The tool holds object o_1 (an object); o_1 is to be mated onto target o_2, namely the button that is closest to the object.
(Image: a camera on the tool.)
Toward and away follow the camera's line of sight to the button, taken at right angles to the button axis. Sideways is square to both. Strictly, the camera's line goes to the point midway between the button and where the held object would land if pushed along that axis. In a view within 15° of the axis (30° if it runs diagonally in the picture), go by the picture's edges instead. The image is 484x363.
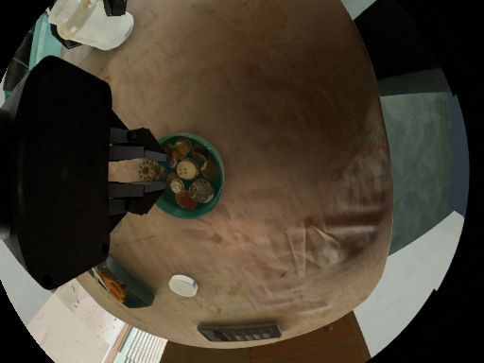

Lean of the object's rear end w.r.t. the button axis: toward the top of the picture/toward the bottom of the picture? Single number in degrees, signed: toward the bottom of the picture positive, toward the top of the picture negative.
-14
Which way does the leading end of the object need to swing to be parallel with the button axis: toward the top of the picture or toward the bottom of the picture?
Up
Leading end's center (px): (152, 171)
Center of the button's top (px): (159, 172)
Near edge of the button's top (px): (165, 168)
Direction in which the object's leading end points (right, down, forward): [0.05, -0.05, 1.00]
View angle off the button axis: 33°
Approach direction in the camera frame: [0.05, -0.32, 0.95]
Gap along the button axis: 14.1 mm
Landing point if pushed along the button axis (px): (158, 167)
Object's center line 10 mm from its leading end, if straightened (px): (147, 174)
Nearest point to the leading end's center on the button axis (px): (152, 176)
